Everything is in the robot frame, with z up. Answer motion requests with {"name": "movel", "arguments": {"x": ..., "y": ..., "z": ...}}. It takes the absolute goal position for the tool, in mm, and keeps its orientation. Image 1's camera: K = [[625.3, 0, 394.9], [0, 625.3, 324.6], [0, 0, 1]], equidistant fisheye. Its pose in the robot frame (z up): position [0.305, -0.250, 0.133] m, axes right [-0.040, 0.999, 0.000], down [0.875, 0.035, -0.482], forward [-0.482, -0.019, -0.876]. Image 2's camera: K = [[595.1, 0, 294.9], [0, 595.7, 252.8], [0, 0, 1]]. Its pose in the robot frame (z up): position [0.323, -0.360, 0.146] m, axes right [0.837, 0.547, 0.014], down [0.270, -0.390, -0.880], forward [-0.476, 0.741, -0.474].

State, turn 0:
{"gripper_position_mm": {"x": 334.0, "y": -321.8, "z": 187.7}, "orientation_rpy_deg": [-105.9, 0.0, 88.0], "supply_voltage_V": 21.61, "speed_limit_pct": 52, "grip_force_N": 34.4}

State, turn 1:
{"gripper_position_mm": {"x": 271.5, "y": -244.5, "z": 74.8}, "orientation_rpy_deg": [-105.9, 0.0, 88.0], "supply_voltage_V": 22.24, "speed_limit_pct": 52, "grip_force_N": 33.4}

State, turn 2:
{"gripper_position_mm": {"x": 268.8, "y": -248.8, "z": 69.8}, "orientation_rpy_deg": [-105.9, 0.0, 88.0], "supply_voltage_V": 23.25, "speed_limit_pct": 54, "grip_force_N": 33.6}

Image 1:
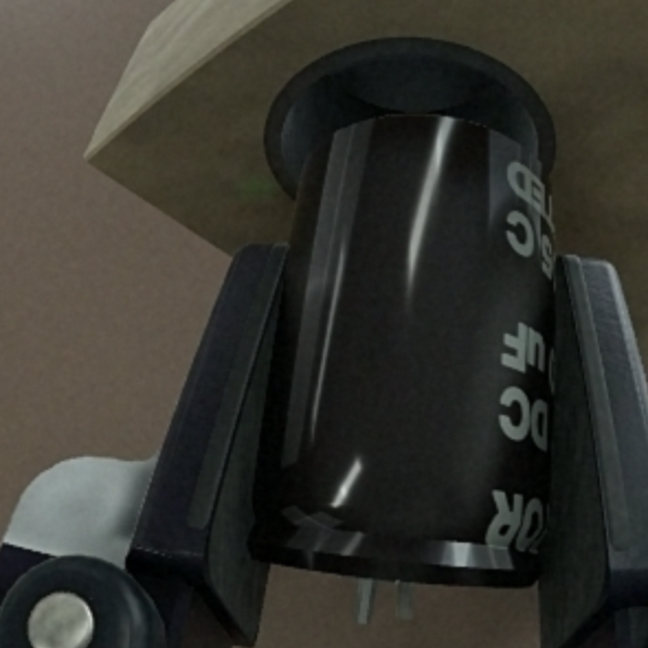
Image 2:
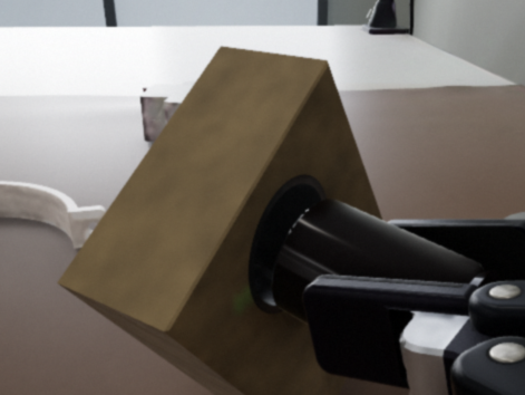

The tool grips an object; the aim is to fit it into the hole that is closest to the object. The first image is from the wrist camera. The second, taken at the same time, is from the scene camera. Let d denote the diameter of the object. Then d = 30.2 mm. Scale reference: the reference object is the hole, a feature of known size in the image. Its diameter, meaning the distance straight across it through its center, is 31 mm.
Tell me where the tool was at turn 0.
{"x": 334.0, "y": -321.8, "z": 187.7}
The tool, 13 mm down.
{"name": "movel", "arguments": {"x": 268.8, "y": -248.8, "z": 56.8}}
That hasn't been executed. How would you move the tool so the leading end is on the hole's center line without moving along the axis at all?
{"name": "movel", "arguments": {"x": 268.8, "y": -251.0, "z": 72.2}}
